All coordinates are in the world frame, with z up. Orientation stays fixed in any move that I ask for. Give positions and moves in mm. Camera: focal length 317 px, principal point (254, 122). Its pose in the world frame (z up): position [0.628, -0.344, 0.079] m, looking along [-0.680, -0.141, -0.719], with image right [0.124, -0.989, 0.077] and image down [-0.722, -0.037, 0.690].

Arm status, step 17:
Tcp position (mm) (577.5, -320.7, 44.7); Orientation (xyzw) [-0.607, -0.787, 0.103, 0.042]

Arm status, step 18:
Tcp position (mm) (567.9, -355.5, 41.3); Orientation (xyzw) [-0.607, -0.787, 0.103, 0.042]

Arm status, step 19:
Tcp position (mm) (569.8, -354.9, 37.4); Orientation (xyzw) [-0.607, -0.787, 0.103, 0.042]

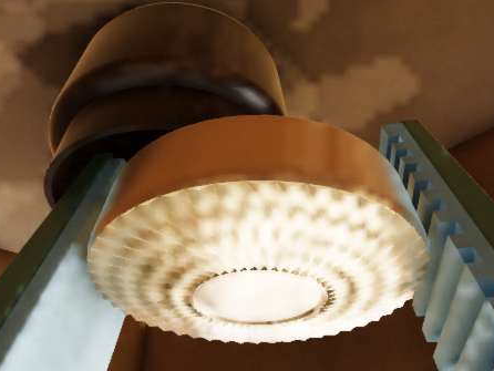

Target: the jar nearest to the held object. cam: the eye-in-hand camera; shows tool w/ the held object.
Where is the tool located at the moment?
(569.8, -354.9, 37.4)
